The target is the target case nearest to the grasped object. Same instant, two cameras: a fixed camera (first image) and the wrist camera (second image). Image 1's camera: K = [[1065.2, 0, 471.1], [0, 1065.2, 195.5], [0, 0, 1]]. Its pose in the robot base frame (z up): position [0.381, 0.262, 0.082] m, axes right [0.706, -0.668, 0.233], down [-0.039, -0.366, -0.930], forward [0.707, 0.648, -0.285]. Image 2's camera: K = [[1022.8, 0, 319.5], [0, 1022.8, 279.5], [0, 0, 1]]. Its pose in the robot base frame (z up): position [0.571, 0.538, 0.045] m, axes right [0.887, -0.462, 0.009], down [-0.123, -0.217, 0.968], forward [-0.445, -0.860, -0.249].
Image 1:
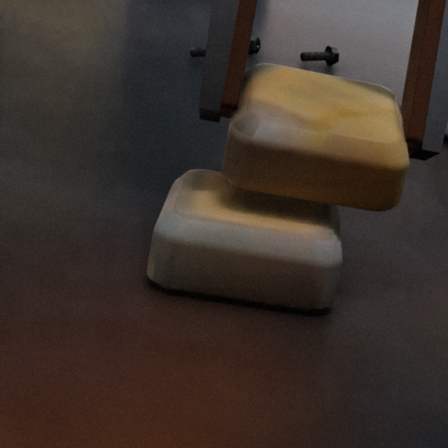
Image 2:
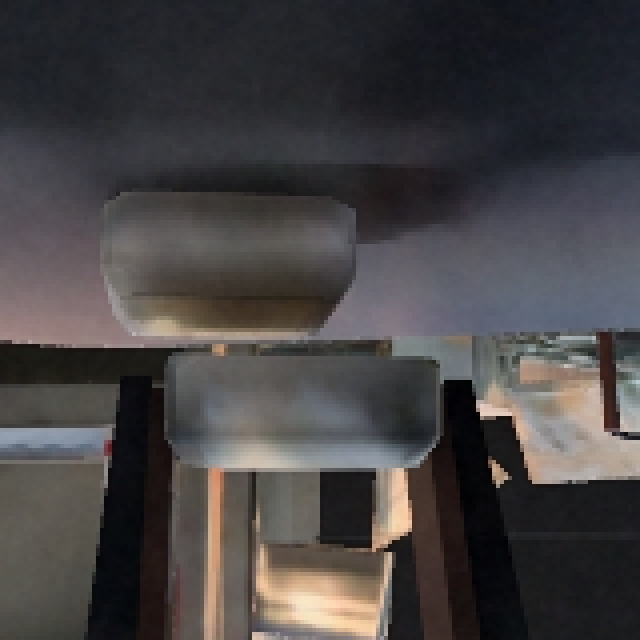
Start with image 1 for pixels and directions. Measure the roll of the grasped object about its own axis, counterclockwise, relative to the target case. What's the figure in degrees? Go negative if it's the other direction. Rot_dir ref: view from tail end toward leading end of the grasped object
1.4
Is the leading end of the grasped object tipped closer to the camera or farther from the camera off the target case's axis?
farther
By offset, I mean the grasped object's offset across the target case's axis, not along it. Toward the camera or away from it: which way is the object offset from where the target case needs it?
Away
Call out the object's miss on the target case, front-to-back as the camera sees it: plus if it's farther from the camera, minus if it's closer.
+10 mm
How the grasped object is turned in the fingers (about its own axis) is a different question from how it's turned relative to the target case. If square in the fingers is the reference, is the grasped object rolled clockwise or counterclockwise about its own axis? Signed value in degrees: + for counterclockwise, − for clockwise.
0.4
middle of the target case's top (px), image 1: [257, 201]
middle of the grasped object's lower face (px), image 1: [312, 162]
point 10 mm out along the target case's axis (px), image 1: [266, 151]
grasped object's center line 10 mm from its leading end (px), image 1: [321, 116]
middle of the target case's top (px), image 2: [225, 320]
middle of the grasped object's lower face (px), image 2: [296, 357]
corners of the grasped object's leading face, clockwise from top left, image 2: [164, 352], [450, 357], [397, 360], [173, 357]
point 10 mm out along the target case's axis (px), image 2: [224, 390]
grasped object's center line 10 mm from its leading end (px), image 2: [295, 433]
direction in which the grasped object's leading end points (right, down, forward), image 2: [0.01, -1.00, 0.09]
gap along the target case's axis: 7 mm
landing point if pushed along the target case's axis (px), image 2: [296, 307]
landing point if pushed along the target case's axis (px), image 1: [305, 194]
